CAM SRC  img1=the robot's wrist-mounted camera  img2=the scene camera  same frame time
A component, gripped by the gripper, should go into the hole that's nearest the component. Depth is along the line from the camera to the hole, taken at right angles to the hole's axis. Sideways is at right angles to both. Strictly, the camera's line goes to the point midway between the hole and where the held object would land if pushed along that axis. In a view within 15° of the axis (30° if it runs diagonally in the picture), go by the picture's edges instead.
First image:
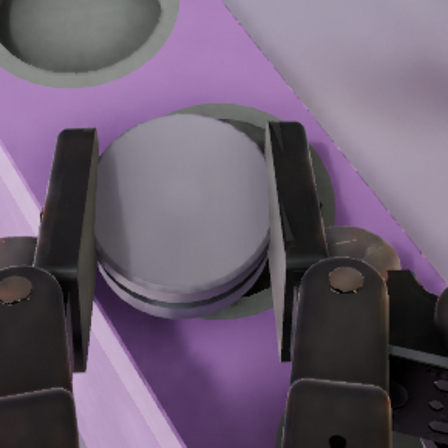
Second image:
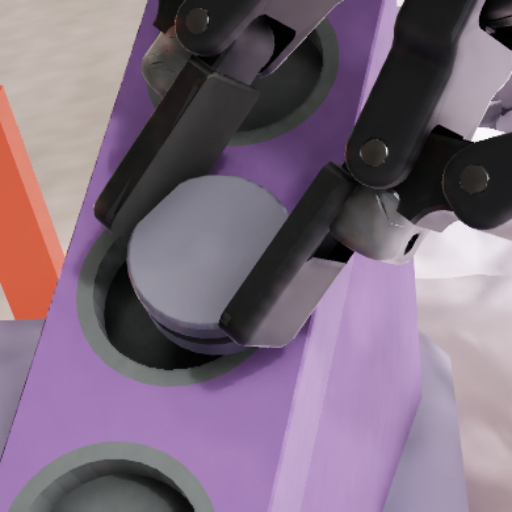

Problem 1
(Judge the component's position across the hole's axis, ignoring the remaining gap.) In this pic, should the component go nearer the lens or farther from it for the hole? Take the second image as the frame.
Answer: Farther
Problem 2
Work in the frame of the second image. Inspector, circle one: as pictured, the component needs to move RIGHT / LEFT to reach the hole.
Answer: Left
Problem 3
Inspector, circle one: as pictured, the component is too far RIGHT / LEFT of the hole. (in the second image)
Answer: Right
